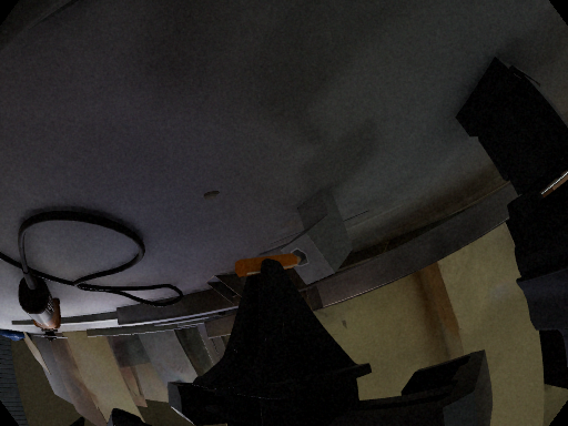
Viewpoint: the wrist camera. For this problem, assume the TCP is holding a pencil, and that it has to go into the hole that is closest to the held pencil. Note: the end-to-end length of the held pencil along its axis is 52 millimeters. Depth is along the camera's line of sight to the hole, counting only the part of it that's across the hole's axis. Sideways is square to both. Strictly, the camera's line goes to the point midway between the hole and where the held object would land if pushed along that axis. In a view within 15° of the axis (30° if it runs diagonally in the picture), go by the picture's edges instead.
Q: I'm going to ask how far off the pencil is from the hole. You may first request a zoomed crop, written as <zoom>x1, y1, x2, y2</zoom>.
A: <zoom>250, 210, 370, 330</zoom>
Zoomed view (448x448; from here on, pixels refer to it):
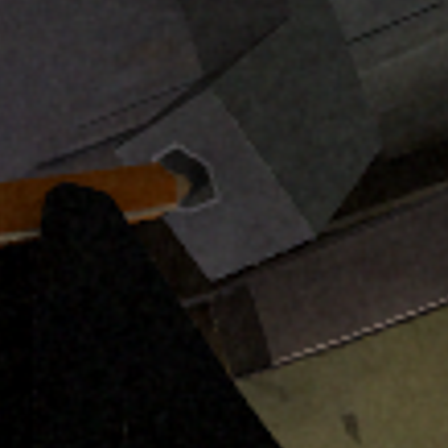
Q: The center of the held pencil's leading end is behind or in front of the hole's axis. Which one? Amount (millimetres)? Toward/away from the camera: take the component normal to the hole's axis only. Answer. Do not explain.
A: in front, 5 mm
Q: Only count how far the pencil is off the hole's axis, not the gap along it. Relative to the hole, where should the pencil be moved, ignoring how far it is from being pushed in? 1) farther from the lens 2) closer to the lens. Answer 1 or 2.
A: 1
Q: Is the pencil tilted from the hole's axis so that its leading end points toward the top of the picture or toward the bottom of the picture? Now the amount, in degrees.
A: down, 22 degrees
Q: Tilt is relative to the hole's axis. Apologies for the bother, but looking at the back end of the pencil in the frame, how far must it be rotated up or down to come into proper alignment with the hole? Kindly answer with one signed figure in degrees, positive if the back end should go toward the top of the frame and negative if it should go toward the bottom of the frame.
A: -22°
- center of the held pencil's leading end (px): [193, 183]
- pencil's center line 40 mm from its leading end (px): [26, 211]
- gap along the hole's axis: 4 mm
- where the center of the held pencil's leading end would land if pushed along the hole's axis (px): [203, 173]
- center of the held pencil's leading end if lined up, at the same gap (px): [174, 190]
